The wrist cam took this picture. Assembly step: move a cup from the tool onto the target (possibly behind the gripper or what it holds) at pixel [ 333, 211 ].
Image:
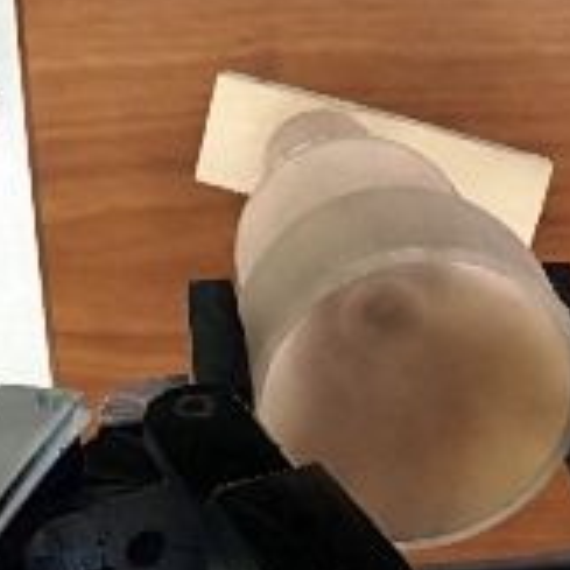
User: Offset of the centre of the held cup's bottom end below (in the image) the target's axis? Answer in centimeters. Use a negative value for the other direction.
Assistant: +0.02
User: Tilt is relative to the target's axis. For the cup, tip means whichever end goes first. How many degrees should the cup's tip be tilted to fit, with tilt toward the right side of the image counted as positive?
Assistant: 16°
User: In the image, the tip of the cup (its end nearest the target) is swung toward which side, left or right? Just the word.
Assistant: left
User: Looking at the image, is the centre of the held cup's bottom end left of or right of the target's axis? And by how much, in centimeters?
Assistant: Right, 0.76 cm
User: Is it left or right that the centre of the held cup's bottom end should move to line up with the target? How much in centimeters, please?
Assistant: Left, 0.76 cm
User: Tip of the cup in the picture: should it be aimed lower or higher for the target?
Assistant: lower
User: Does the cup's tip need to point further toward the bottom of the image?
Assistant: Yes
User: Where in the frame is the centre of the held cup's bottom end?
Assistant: x=352, y=245
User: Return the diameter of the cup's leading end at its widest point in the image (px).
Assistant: 232 px
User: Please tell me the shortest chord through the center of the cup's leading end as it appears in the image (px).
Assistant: 213 px
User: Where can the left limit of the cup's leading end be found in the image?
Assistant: x=235, y=251
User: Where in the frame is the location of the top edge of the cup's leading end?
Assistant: x=359, y=132
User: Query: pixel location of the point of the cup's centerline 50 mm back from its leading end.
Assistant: x=409, y=382
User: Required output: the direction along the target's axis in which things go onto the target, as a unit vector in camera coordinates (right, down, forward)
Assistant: [0.24, -0.29, 0.93]
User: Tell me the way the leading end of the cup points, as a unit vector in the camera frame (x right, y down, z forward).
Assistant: [-0.03, -0.47, 0.88]
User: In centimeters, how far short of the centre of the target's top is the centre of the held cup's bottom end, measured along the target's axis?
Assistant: Unclear when looking along the axis: roughly 1.50 to 3.90 cm. A look from the side would help.
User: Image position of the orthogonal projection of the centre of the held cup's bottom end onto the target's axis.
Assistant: x=309, y=241
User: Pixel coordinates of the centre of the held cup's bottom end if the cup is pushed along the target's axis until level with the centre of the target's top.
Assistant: x=370, y=214
